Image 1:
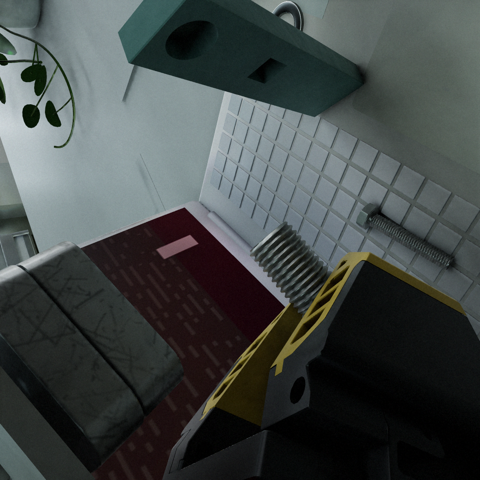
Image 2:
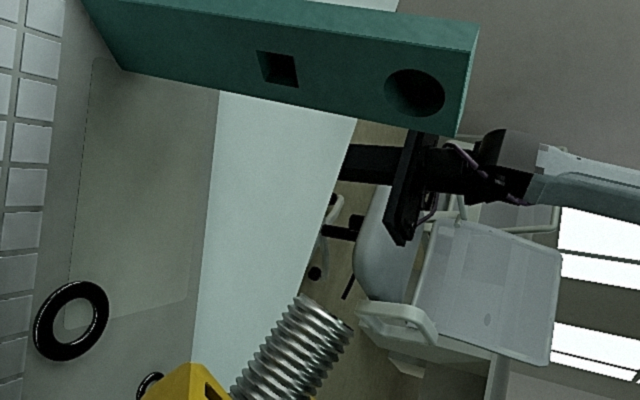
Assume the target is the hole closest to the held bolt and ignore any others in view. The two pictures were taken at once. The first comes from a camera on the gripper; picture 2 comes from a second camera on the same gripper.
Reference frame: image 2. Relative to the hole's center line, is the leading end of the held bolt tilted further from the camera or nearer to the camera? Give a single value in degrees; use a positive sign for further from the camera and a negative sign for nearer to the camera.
-16
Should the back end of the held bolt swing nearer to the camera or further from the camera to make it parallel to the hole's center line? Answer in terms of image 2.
Nearer
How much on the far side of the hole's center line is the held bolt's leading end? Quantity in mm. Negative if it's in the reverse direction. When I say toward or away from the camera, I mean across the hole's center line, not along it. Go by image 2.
1
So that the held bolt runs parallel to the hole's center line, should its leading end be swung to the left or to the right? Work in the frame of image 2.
Left
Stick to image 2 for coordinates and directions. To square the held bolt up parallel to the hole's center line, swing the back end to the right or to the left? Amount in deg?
13 degrees right
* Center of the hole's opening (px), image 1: [192, 41]
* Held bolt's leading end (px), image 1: [266, 236]
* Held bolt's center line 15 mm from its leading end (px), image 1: [292, 267]
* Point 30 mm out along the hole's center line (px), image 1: [216, 106]
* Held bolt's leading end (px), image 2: [328, 311]
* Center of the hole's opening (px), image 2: [413, 94]
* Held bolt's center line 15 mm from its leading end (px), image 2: [295, 359]
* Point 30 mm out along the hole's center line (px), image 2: [389, 156]
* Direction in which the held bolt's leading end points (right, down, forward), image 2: [0.58, -0.79, 0.20]
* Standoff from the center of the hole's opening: 85 mm
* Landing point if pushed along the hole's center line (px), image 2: [413, 95]
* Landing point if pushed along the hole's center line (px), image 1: [192, 40]
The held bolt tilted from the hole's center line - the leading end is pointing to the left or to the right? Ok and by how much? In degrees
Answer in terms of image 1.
20 degrees left
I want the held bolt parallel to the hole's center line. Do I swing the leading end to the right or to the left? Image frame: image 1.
Right
